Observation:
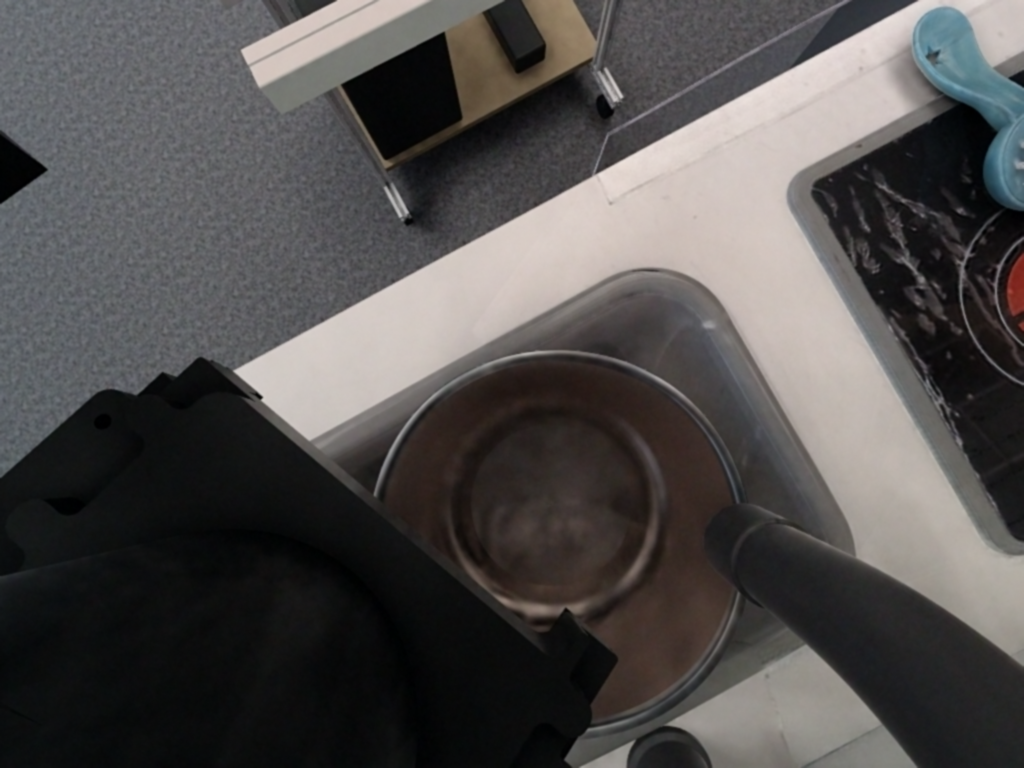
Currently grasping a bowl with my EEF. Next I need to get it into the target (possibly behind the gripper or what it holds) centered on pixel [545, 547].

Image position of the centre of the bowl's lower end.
(549, 504)

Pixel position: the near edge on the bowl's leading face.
(529, 404)

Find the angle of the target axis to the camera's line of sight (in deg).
19°

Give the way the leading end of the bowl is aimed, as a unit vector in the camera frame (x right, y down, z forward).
[0.05, 0.05, 1.00]

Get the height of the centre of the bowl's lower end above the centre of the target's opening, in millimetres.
7.6 mm

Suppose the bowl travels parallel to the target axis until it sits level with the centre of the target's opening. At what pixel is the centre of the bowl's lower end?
(548, 500)

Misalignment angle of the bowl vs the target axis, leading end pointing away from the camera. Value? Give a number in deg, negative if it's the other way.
1

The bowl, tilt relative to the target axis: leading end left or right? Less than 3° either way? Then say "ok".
ok

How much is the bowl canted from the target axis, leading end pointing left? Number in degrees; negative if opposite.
-1

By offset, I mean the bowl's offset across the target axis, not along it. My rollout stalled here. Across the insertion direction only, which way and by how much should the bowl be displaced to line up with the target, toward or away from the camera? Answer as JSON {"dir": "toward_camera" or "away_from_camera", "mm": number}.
{"dir": "away_from_camera", "mm": 19.9}

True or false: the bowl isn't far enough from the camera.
True
